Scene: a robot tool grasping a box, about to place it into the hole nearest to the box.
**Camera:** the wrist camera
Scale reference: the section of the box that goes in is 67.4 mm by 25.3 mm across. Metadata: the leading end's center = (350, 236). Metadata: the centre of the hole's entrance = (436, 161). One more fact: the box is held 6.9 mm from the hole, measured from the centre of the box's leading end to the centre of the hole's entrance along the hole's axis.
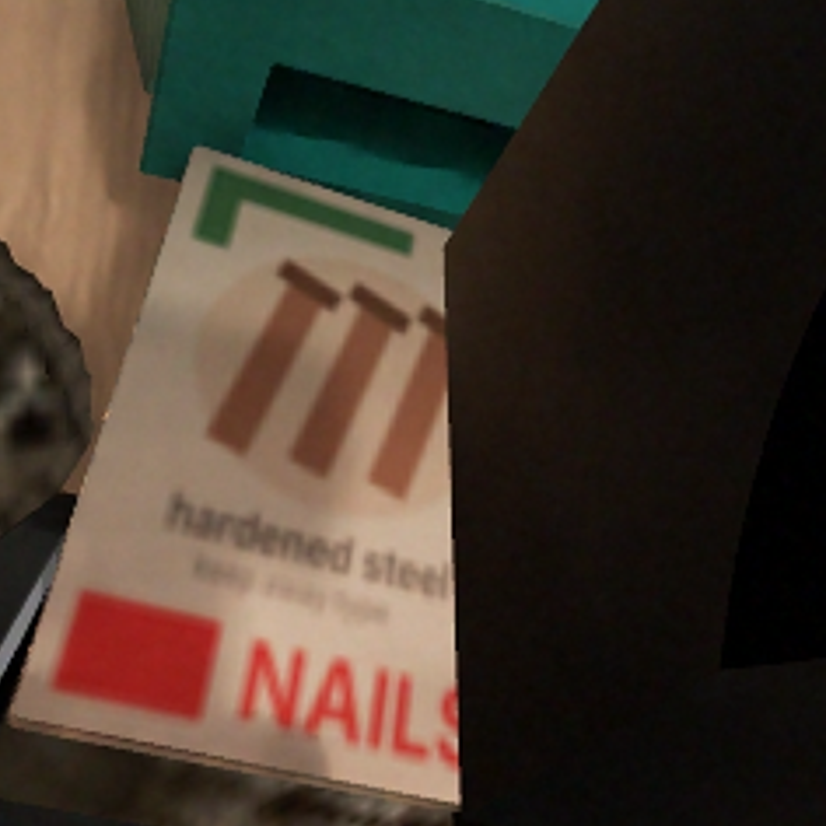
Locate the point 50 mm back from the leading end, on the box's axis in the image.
(305, 484)
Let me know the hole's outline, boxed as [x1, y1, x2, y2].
[239, 62, 641, 241]
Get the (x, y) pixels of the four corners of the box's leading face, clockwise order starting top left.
(193, 141), (538, 257), (478, 315), (170, 216)
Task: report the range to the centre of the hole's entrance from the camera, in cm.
16.2 cm
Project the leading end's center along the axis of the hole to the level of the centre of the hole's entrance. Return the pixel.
(352, 208)
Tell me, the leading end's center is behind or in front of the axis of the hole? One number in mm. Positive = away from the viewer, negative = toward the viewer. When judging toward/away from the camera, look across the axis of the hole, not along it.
14.6
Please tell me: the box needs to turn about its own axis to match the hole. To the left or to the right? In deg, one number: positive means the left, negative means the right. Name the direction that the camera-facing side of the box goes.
1
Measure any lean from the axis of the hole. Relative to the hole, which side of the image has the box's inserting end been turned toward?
Right
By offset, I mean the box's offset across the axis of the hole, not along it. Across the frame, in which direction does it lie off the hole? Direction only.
left
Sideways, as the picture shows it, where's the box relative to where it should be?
Too far left
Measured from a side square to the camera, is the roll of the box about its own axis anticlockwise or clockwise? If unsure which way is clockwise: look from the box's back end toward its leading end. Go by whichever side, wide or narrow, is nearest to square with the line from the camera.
Clockwise
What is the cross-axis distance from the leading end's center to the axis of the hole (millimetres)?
21.4 mm
